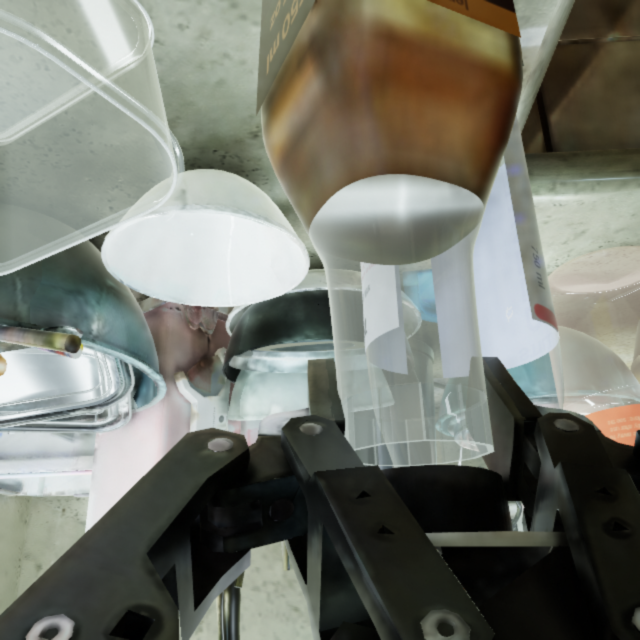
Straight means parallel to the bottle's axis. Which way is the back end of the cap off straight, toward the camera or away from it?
Toward the camera, by 5.7°.
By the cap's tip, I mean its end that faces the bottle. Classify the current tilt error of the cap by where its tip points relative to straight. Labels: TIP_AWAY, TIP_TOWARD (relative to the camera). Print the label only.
TIP_AWAY
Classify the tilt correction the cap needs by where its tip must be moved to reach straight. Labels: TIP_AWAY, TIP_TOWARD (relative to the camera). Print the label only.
TIP_TOWARD
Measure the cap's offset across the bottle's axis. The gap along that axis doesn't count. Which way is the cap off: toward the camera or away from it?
Away from the camera, 10.8 mm.
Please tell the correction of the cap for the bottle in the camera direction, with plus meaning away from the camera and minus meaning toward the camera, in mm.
-10.8 mm
